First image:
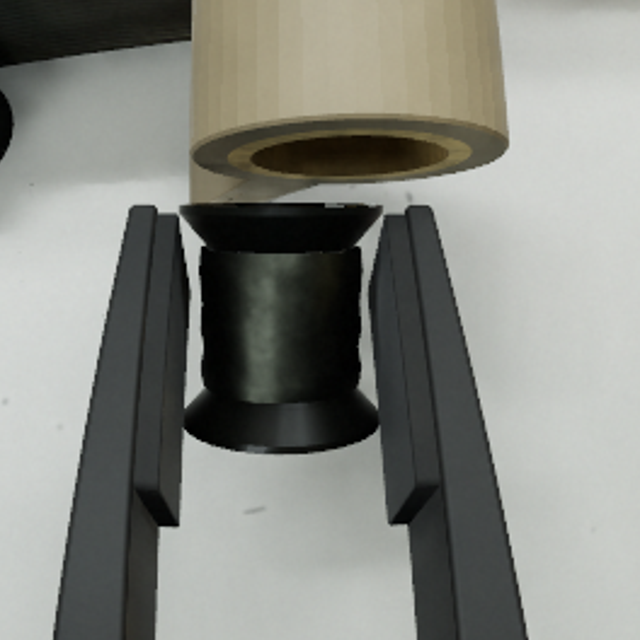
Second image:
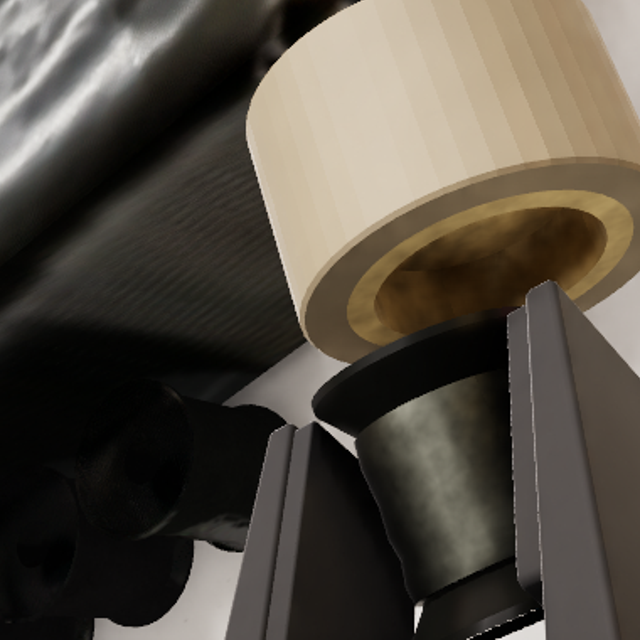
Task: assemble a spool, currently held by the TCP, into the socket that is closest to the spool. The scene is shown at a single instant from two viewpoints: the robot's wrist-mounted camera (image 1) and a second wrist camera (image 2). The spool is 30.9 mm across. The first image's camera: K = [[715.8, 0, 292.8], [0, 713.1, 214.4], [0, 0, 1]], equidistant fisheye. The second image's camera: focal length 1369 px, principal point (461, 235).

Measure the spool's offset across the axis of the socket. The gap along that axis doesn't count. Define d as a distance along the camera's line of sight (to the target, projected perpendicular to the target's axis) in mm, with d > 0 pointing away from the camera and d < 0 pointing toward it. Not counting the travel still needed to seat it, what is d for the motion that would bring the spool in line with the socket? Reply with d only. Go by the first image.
4
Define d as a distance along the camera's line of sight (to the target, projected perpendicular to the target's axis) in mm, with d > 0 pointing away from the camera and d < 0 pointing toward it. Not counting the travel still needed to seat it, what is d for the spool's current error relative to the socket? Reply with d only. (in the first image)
-4
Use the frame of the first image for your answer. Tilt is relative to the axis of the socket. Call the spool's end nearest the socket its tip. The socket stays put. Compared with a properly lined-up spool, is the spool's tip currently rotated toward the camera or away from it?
The tip is rotated 9° toward the camera.
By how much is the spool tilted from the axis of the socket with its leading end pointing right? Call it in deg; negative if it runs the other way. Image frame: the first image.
1
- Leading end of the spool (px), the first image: (280, 204)
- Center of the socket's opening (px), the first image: (349, 158)
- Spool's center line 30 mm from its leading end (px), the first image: (281, 396)
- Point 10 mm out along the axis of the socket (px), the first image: (351, 220)
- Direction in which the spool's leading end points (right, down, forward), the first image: [0.00, -1.00, -0.03]
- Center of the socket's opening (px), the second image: (492, 275)
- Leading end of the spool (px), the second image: (426, 362)
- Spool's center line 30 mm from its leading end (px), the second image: (517, 587)
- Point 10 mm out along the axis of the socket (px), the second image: (517, 343)
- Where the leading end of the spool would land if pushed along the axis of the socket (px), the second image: (408, 309)
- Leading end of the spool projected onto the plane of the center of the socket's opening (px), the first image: (280, 154)
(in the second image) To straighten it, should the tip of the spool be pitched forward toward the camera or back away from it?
The tip should be pitched back away from the camera.
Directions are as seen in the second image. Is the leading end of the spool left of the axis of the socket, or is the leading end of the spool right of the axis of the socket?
Left
